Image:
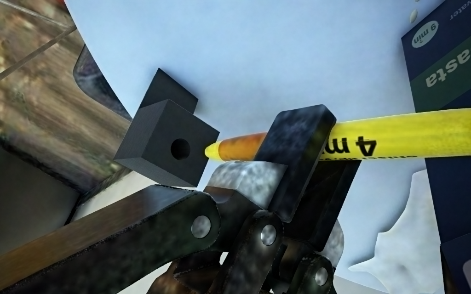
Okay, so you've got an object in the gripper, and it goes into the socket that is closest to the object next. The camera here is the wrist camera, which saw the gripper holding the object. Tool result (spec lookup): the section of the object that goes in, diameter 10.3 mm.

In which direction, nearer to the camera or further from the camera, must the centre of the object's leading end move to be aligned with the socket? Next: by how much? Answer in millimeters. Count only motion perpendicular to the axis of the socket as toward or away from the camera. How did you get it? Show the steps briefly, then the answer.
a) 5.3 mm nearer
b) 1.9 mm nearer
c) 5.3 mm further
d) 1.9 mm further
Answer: Leading end at (208, 152), socket at (180, 149)
Gap along the axis ≈ 23.1 mm
Pushed straight in, it lands at (184, 154)
Its miss has a component of 3.3 px further from the camera
Scale that way ≈ 1.74 px/mm
Offset = 3.3 / 1.74 = 1.9 mm
Answer: b

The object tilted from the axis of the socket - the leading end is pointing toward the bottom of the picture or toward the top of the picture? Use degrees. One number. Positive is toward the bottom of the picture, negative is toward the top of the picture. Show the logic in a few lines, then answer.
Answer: Leading end at (208, 152)
50 mm back along its center line: (283, 145)
If it were straight, that would be at (283, 145)
The difference has a component of 0.4 px toward the bottom of the picture
At about 2.77 px/mm, that's 0.4 / 2.77 = 0.1 mm
Its tail end leans asin(0.1 / 50) = 0° that way
Answer: 0

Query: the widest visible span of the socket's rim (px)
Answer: 22 px

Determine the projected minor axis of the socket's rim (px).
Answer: 19 px

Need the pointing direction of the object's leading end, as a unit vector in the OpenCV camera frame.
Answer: [-0.59, 0.06, 0.80]

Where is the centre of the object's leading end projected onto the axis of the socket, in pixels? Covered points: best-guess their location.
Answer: (204, 146)

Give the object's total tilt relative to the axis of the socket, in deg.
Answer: 0°
